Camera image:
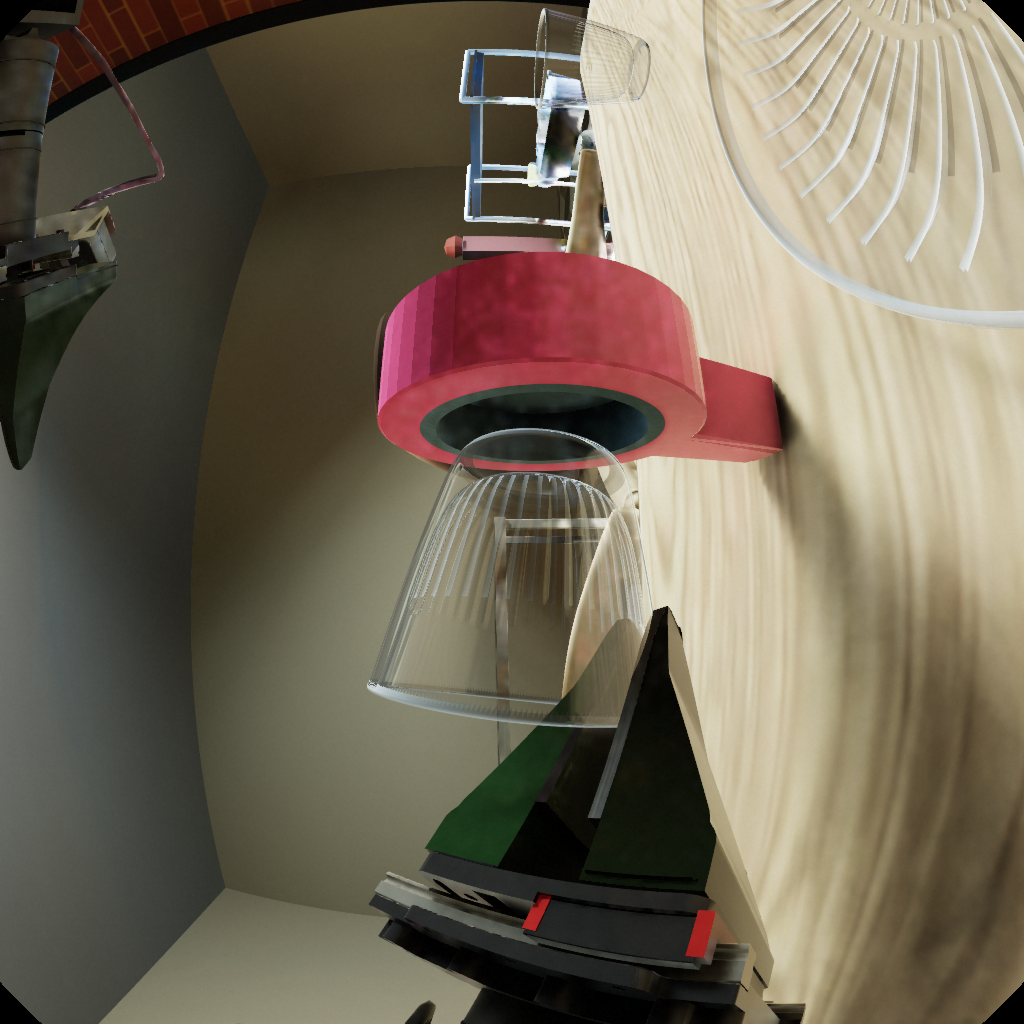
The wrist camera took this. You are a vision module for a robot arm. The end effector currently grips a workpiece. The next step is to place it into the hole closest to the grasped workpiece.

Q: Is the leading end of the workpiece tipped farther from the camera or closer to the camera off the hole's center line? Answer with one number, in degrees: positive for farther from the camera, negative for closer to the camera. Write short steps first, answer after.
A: If it were straight, the workpiece would be seen about 76° from end-on
It's seen about 65° from end-on
Its rear end leans 76 - 65 = 11° closer to the camera, so its leading end points farther from the camera
Answer: +11

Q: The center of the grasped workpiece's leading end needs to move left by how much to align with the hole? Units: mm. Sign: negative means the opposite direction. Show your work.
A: Leading end at (540, 467), hole at (542, 433)
Gap along the axis ≈ 7.7 mm
Pushed straight in, it lands at (540, 445)
Its miss has a component of 2.6 px left
Scale that way ≈ 3.06 px/mm
Offset = 2.6 / 3.06 = 0.8 mm
Answer: -0.8

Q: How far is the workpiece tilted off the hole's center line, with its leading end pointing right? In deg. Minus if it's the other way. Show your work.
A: Leading end at (540, 467)
50 mm back along its center line: (526, 616)
If it were straight, that would be at (543, 618)
The difference has a component of 16.3 px left
At about 3.17 px/mm, that's 16.3 / 3.17 = 5.1 mm
Its rear end leans asin(5.1 / 50) = 6° that way, so its leading end points right
Answer: +6

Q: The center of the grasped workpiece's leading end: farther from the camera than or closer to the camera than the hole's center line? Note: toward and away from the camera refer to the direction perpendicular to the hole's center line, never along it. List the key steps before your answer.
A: Leading end at (540, 467), hole at (542, 433)
Gap along the axis ≈ 7.7 mm
Pushed straight in, it lands at (540, 445)
Its miss has a component of 12.0 px farther from the camera
Scale that way ≈ 0.91 px/mm
Offset = 12.0 / 0.91 = 13.2 mm
Answer: Farther
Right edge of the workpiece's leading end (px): (622, 473)
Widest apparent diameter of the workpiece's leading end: 165 px
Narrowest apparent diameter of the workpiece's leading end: 70 px
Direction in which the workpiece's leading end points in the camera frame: [0.11, -0.94, 0.33]
